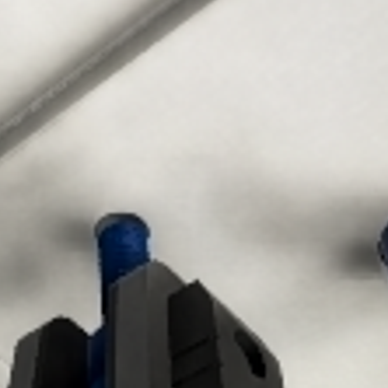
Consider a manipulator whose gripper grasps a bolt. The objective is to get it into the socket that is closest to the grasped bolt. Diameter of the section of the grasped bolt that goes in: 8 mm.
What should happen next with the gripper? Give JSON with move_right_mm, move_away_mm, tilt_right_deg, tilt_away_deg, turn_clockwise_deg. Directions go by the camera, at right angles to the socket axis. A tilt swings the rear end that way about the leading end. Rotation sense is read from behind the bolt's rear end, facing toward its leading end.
{"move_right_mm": -0.2, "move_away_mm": -0.1, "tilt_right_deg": -7, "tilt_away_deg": -6, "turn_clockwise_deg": 0}
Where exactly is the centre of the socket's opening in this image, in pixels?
(121, 233)
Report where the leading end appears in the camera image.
(122, 237)
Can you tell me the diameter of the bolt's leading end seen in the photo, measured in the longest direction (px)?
49 px
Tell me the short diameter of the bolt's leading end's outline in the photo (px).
33 px
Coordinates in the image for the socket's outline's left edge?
(94, 231)
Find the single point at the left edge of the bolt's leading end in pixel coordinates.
(97, 237)
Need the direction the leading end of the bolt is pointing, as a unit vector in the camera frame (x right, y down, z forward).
[-0.01, -0.64, 0.77]
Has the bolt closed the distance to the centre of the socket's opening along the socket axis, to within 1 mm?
yes
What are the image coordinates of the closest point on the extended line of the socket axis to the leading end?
(121, 237)
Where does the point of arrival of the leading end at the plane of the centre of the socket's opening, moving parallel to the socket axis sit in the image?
(122, 233)
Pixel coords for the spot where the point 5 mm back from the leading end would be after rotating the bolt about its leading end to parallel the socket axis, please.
(121, 258)
